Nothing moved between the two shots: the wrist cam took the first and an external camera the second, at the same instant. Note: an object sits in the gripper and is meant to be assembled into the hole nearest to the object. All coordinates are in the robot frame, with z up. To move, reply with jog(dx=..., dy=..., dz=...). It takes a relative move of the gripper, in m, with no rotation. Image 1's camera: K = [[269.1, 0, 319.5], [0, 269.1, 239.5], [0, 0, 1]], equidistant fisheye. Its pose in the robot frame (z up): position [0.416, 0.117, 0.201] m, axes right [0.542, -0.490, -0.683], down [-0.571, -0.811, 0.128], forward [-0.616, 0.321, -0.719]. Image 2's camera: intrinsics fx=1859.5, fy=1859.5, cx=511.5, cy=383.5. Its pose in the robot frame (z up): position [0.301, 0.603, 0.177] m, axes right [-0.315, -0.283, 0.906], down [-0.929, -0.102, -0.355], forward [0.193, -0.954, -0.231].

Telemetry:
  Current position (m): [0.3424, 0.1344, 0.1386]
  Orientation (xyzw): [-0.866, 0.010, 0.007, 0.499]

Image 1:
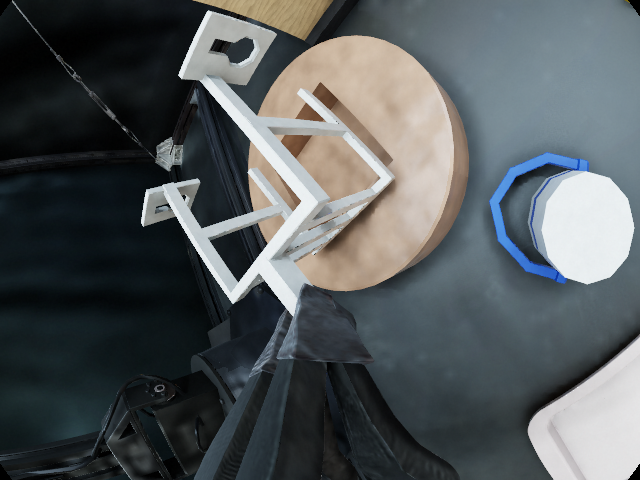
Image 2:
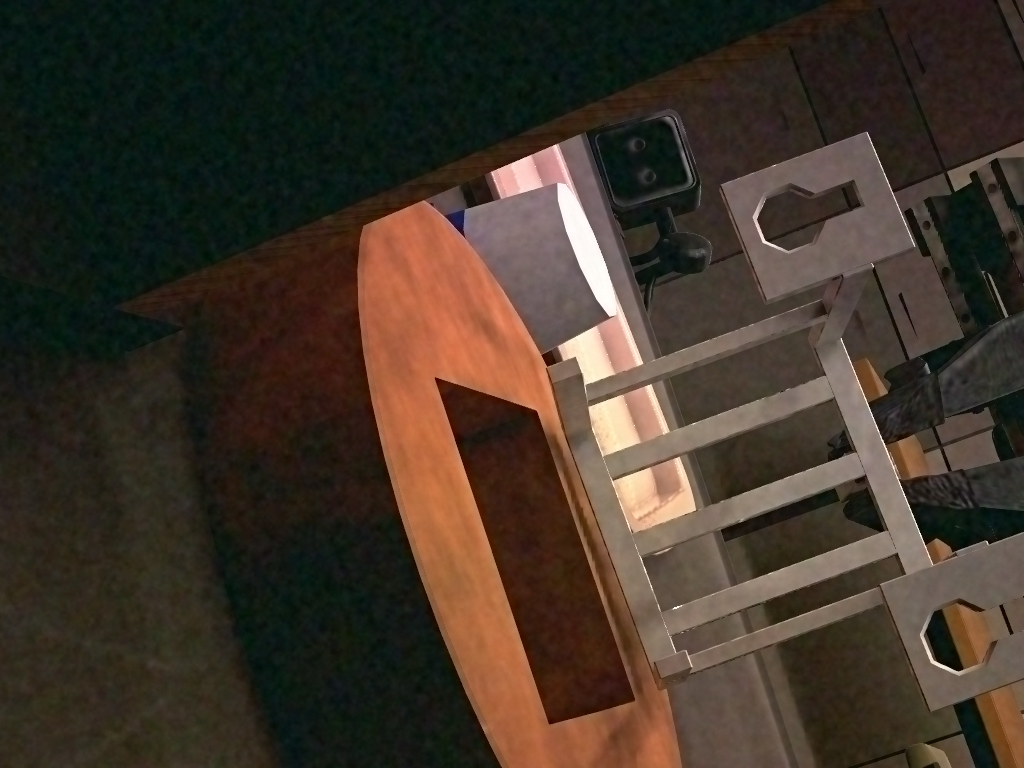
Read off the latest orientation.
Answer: [-0.866, 0.010, 0.007, 0.499]
